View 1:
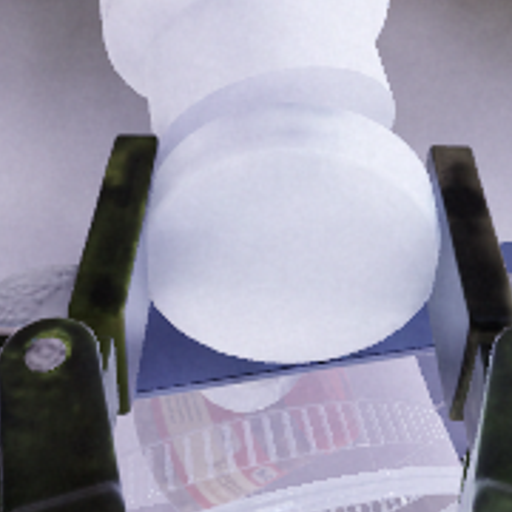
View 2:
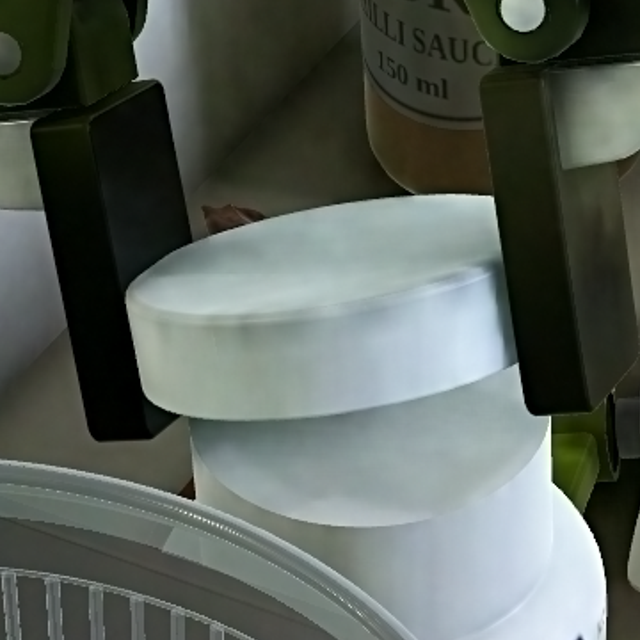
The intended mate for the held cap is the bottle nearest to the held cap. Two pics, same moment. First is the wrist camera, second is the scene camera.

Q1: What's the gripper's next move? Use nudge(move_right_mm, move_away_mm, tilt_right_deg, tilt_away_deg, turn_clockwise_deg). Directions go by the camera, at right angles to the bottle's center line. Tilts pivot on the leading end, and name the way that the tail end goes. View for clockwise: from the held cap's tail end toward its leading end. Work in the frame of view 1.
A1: nudge(0.9, -4.6, 10, 20, 0)
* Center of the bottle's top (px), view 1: (279, 140)
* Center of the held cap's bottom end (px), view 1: (292, 214)
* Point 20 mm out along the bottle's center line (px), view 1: (306, 249)
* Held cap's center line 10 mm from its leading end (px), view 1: (292, 261)
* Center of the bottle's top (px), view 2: (369, 409)
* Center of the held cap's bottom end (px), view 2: (352, 352)
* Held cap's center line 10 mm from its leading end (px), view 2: (337, 264)
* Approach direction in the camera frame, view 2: [0.04, 0.80, 0.60]
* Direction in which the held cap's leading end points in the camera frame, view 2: [0.17, 0.95, 0.27]
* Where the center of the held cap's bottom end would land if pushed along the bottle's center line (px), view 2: (357, 434)
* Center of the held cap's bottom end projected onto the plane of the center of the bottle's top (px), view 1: (277, 154)
